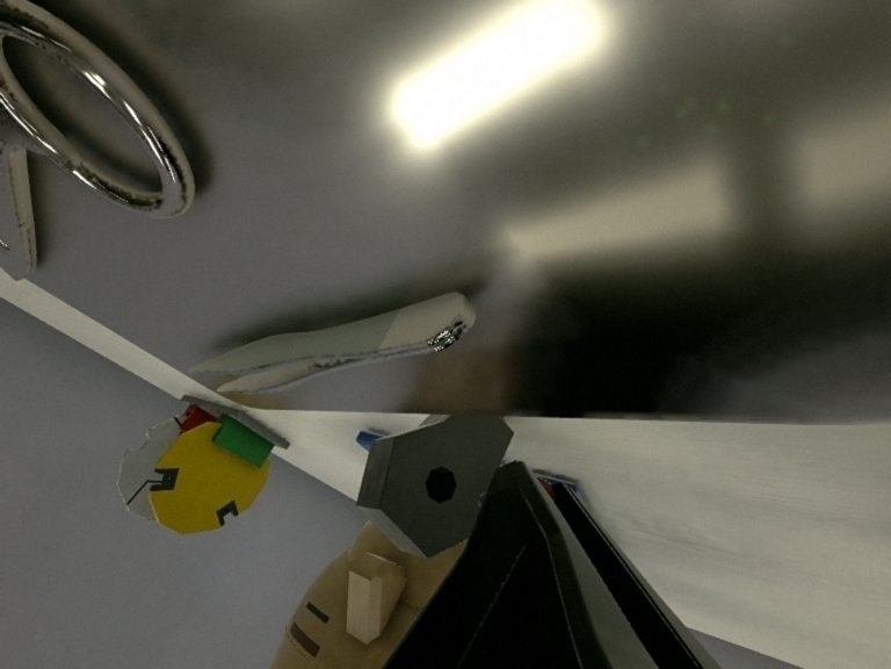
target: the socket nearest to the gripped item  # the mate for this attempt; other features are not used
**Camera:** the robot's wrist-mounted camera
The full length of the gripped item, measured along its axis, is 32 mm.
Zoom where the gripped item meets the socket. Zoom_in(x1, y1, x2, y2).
zoom_in(400, 430, 540, 570)
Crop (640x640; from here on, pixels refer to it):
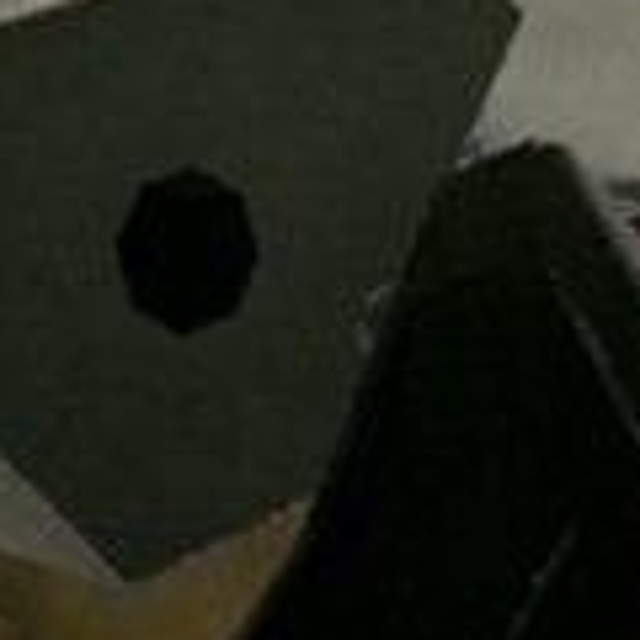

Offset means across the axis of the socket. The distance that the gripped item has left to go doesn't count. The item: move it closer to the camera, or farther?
Closer

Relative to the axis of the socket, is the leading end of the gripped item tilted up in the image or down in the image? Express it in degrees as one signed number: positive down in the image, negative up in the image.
4
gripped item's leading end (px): [367, 331]
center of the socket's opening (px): [188, 250]
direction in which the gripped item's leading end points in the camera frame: [-0.49, 0.34, 0.81]
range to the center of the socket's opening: 17.8 cm

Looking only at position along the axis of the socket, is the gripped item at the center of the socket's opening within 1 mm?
no
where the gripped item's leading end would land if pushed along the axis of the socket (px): [237, 320]
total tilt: 4°
